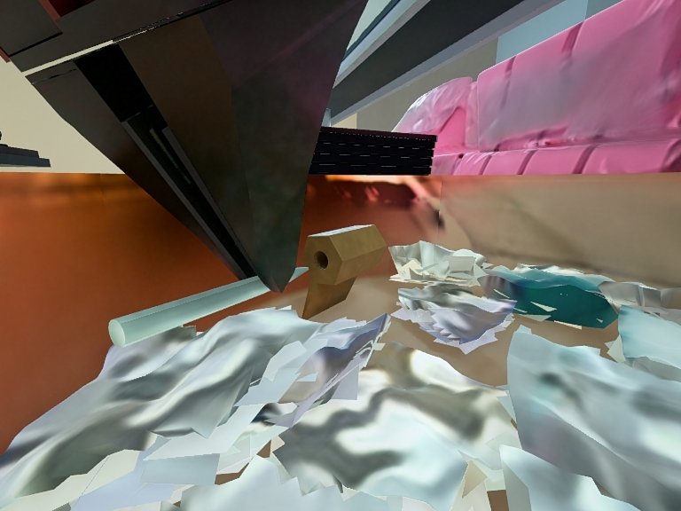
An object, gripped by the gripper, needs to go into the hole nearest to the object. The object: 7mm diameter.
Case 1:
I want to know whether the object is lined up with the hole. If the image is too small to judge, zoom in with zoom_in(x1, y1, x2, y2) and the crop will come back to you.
zoom_in(270, 220, 370, 320)
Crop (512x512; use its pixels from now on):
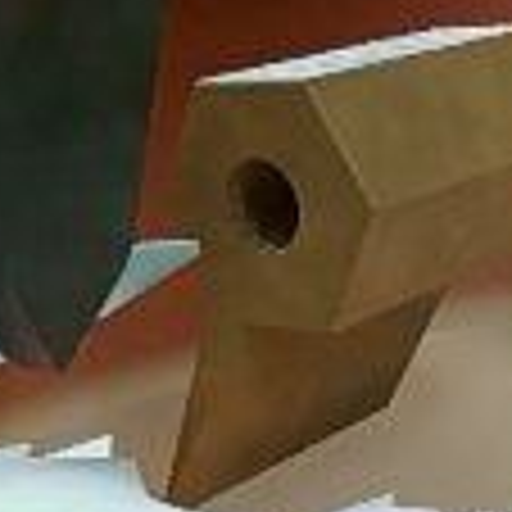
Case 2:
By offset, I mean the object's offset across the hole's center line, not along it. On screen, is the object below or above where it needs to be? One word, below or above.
below
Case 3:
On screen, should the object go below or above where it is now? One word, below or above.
above
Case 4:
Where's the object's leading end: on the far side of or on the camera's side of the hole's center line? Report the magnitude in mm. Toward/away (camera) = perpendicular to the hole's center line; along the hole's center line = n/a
0.2 mm to the camera's side
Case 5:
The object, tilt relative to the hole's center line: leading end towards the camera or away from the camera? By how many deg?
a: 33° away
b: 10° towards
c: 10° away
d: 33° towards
c
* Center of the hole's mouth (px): (261, 206)
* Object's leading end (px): (192, 248)
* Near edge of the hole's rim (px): (296, 194)
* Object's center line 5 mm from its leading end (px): (160, 259)
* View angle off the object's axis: 37°
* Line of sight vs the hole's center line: 44°
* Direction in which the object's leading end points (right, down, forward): [0.47, -0.16, 0.87]
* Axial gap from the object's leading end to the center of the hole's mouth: 10.2 mm
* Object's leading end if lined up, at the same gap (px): (185, 230)
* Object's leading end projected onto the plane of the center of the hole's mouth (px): (268, 223)
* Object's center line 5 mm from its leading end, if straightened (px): (152, 261)
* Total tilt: 10°
